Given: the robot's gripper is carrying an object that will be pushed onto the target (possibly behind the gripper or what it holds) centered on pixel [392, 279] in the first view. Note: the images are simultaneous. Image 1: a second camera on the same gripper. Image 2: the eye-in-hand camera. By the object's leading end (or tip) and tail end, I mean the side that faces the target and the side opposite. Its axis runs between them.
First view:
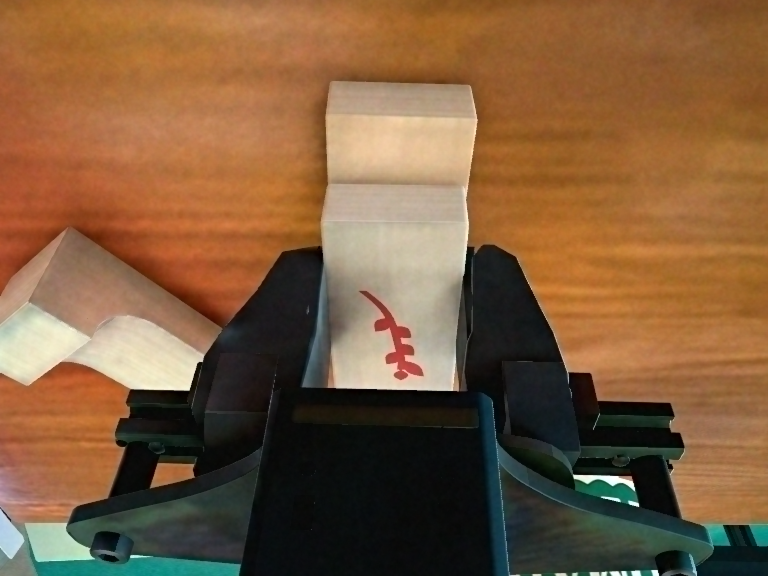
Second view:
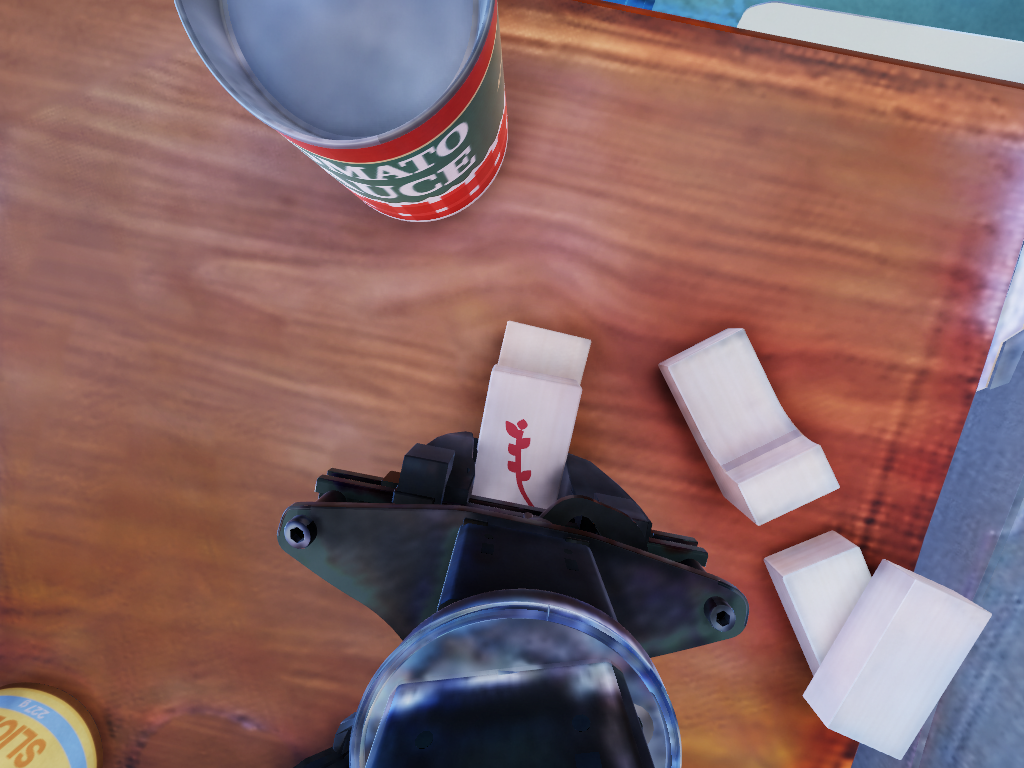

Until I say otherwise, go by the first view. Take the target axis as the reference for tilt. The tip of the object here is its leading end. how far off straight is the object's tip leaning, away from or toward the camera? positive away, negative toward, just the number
+3°
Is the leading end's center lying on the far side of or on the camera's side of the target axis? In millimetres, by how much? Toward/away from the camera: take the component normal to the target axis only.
camera's side, 0.2 mm
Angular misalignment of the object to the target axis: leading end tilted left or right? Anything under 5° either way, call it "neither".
neither
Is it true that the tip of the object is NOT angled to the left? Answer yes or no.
yes
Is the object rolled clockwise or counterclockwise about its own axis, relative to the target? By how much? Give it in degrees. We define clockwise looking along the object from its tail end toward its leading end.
counterclockwise, 2°
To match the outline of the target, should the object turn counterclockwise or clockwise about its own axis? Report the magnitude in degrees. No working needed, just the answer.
clockwise, 2°
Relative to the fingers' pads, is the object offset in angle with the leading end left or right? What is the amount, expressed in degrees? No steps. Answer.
0°
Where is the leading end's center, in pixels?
x=394, y=290
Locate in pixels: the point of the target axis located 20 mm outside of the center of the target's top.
x=393, y=340
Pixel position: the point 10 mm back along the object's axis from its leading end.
x=394, y=318
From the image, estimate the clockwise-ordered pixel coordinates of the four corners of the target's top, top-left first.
x=323, y=113, x=479, y=117, x=439, y=391, x=334, y=389
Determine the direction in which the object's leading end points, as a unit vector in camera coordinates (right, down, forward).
[0.03, -0.66, 0.75]
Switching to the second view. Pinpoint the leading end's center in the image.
x=518, y=453
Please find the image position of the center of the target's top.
x=520, y=450
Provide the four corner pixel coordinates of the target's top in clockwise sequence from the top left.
x=507, y=319, x=593, y=339, x=533, y=573, x=452, y=554
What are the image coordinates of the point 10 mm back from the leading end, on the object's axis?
x=518, y=463
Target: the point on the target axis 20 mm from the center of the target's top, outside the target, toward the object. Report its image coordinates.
x=519, y=466
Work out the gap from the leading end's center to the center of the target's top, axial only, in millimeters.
4.0 mm
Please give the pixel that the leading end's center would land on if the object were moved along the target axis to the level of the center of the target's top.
x=519, y=450
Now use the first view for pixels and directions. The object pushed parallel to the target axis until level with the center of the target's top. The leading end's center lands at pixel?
x=394, y=278
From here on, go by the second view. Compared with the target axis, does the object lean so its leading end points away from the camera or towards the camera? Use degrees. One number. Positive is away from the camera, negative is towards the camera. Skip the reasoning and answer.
-3
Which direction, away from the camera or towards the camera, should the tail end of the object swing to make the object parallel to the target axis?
towards
